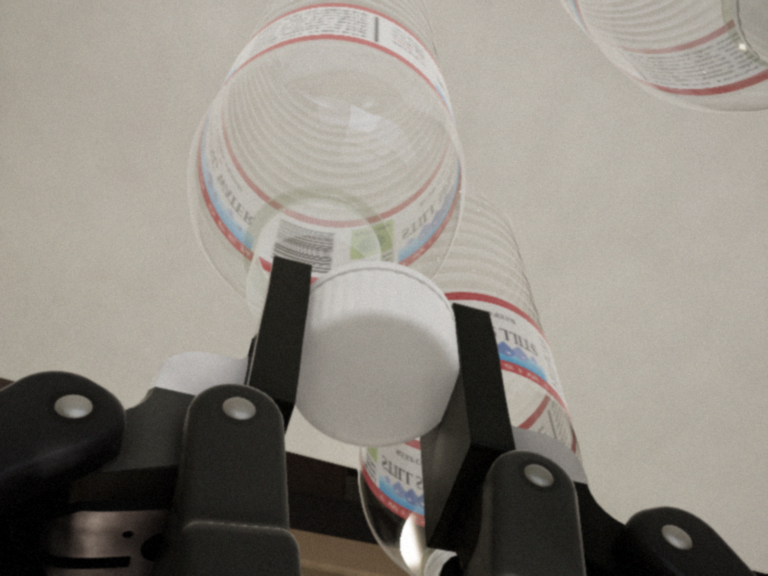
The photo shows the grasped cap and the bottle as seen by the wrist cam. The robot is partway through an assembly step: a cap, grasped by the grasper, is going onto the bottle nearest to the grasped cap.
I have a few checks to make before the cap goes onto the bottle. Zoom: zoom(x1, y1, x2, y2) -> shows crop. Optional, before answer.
zoom(170, 70, 610, 510)
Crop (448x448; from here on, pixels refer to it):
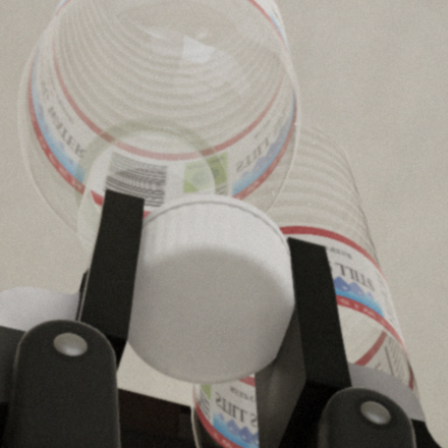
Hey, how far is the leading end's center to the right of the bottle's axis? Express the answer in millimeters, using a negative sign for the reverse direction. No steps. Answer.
11.4
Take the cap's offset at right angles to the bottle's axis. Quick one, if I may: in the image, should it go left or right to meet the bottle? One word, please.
left
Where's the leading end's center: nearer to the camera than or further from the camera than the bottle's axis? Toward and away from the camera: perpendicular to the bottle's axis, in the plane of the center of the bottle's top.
Further
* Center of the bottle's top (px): (151, 192)
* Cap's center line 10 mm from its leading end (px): (207, 301)
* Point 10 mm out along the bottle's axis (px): (147, 218)
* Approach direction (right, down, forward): [0.00, -0.51, 0.86]
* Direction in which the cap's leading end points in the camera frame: [0.00, -0.51, 0.86]
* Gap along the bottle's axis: 23.1 mm
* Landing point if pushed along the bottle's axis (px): (209, 201)
